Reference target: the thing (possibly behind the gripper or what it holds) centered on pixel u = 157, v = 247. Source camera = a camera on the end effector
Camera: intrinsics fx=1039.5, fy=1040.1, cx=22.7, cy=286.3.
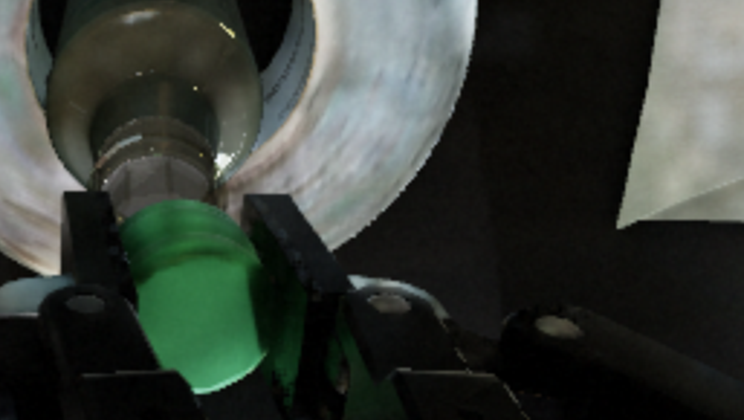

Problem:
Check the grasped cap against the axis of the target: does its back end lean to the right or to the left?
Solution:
Right
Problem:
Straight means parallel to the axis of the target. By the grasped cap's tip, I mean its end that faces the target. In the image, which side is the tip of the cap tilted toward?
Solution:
Left
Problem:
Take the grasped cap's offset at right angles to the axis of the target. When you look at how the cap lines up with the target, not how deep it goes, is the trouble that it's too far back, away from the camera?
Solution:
Yes
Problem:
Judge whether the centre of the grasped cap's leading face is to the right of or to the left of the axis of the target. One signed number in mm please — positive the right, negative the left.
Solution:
2.7
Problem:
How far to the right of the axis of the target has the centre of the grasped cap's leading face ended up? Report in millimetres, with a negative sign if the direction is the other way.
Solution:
2.7
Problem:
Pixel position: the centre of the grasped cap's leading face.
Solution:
[174, 270]
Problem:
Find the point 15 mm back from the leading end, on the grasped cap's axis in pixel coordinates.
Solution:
[191, 314]
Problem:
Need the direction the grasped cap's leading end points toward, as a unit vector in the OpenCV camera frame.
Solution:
[-0.04, -0.46, 0.89]
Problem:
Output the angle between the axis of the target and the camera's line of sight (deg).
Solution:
27.3 degrees
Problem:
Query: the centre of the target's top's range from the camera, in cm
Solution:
17.5 cm
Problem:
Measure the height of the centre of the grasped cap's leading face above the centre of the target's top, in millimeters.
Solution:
5.2 mm
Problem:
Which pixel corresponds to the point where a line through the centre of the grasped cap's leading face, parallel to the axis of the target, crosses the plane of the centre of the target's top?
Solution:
[173, 255]
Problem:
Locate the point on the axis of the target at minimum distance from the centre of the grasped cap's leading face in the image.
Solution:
[157, 261]
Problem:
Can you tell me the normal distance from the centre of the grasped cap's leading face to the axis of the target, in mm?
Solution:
3.2 mm
